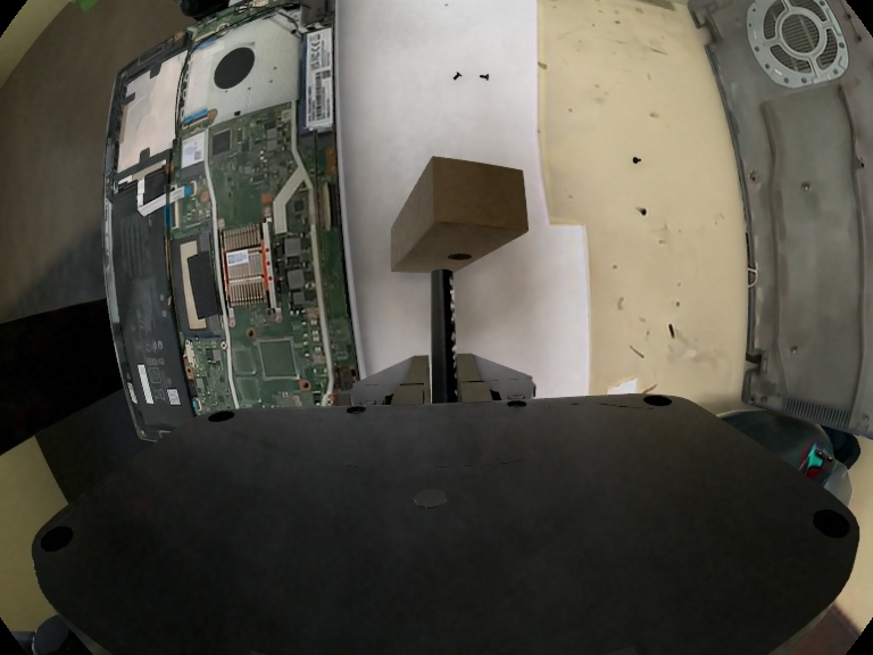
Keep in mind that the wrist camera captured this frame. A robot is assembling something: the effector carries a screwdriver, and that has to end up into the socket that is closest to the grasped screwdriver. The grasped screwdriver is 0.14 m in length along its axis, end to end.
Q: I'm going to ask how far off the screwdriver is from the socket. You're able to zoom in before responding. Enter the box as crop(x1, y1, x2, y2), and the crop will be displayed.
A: crop(340, 220, 490, 370)
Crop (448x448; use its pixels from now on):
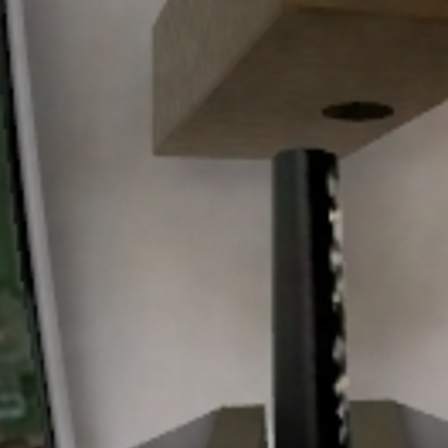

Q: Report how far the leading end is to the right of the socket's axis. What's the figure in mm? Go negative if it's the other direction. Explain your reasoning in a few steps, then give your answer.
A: Leading end at (305, 158), socket at (358, 111)
Gap along the axis ≈ 6.8 mm
Pushed straight in, it lands at (304, 110)
Its miss has a component of 54.5 px to the left
Scale that way ≈ 7.21 px/mm
Offset = 54.5 / 7.21 = 7.6 mm
Final answer: -7.6

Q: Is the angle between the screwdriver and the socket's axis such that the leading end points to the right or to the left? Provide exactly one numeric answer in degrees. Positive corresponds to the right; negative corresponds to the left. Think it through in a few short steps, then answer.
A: Leading end at (305, 158)
30 mm back along its center line: (312, 377)
If it were straight, that would be at (310, 378)
The difference has a component of 1.9 px to the right
At about 7.47 px/mm, that's 1.9 / 7.47 = 0.3 mm
Its rear end leans asin(0.3 / 30) = 1° that way, so its leading end points to the left
Final answer: -1

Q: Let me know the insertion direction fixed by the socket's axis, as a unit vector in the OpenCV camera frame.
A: [-0.02, -1.00, 0.04]

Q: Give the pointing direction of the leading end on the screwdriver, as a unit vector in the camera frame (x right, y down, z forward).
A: [-0.03, -0.99, 0.13]

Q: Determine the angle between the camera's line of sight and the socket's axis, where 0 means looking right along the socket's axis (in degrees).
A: 77
